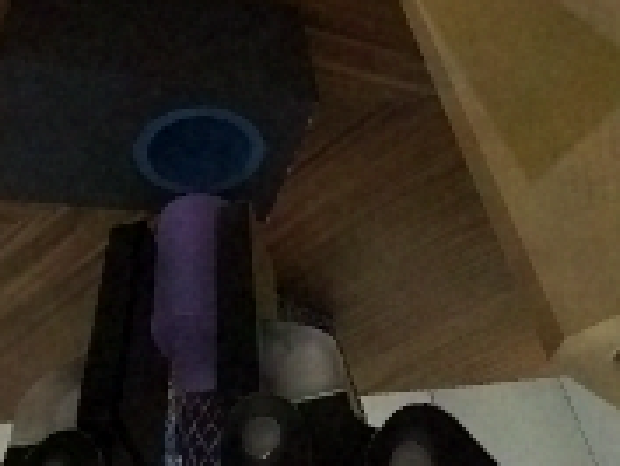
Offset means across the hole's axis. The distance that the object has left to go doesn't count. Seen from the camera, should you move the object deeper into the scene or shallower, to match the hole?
Shallower

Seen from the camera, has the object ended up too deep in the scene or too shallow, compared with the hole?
Too deep

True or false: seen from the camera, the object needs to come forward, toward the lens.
True
